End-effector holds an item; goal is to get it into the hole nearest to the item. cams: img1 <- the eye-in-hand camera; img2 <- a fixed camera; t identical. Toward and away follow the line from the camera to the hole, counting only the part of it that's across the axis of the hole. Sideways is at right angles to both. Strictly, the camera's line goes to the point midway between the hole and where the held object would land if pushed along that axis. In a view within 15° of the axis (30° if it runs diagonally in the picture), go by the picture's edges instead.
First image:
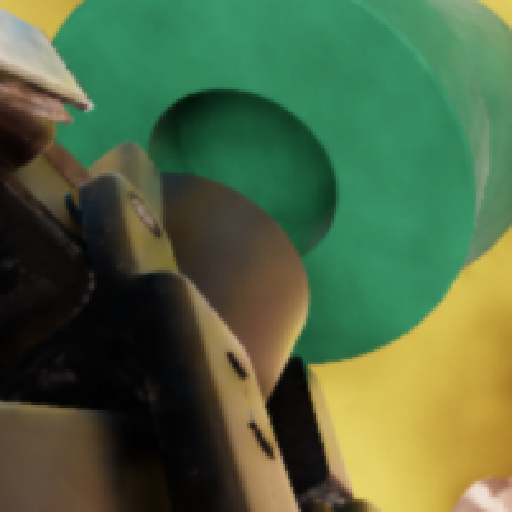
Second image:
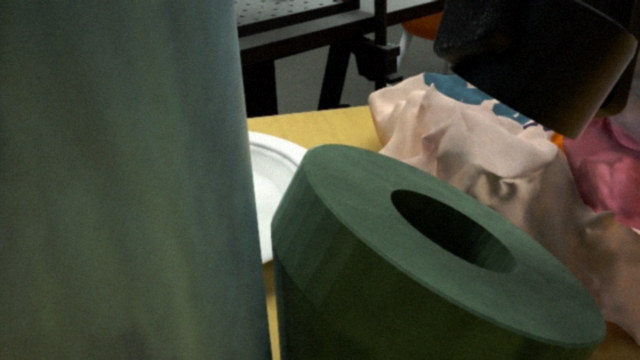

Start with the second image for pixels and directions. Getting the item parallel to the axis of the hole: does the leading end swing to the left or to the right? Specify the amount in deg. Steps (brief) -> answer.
Leading end at (511, 103)
20 mm back along its center line: (556, 34)
If it were straight, that would be at (555, 33)
The difference has a component of 1.8 px to the right
At about 4.09 px/mm, that's 1.8 / 4.09 = 0.4 mm
Its tail end leans asin(0.4 / 20) = 1° that way, so its leading end points to the left
=> 1 degree right
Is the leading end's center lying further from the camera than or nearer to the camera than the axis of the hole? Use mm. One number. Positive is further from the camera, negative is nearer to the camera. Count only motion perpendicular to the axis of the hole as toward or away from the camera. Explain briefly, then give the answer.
The second image: leading end at (511, 103), hole at (453, 228)
The first image: leading end at (194, 274), hole at (239, 181)
Let g be the gap along the axis, d the offset away from the second image's camera, and s the offset to the right in the second image
s ≈ -4.4 mm
In the second image it looks 35.6 mm out along the axis: 0.96 g + 0.28 d = 35.6
In the first image it looks 2.5 mm across the axis (right is positive): 0.89 d + 0.46 s = 2.5
Solving: g = 35.6 mm, d = 5.1 mm
=> +5.1
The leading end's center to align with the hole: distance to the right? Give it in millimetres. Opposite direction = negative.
+4.4
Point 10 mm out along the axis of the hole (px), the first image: (220, 208)
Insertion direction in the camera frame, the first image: [0.43, -0.58, 0.69]
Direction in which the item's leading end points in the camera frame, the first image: [0.42, -0.60, 0.68]
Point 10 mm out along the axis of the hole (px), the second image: (473, 197)
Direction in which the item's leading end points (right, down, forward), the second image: [-0.47, 0.83, 0.31]
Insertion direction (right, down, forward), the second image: [-0.45, 0.84, 0.32]
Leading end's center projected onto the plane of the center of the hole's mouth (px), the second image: (442, 215)
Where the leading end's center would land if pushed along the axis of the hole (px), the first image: (265, 166)
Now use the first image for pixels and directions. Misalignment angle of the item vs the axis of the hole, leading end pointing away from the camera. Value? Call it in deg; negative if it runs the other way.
-1
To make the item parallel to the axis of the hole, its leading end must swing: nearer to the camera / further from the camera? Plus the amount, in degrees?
1 degree further
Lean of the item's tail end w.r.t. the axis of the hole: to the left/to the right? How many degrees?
1 degree right
